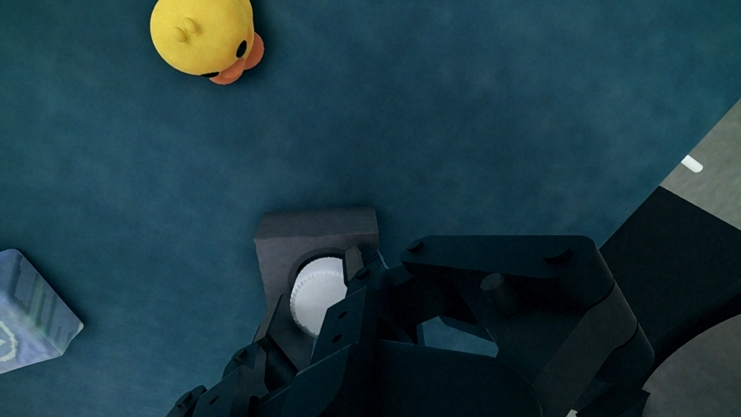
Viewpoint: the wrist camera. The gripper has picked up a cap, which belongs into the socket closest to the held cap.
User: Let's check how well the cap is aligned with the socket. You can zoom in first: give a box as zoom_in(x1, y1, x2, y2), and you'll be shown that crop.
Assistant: zoom_in(270, 230, 390, 350)
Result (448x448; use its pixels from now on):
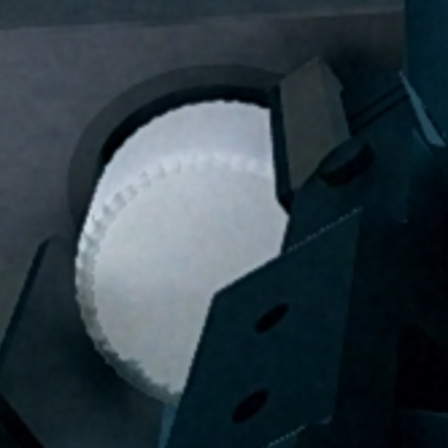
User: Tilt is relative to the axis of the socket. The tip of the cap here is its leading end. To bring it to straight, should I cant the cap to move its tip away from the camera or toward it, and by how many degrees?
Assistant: Tip toward the camera, 18°
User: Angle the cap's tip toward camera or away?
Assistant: toward
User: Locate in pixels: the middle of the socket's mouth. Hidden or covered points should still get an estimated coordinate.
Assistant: (221, 193)
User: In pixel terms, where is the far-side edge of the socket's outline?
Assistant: (215, 294)
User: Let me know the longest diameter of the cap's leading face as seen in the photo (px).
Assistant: 259 px
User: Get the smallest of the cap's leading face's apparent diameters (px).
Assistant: 247 px
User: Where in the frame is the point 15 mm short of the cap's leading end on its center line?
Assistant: (215, 277)
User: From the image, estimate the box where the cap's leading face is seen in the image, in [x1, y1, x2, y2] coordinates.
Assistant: [90, 99, 350, 348]
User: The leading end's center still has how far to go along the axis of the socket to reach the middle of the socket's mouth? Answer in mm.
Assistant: 5.4 mm
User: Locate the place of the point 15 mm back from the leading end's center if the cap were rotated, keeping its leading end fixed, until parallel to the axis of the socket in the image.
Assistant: (216, 317)
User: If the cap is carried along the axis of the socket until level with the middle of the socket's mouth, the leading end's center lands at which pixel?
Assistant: (222, 196)
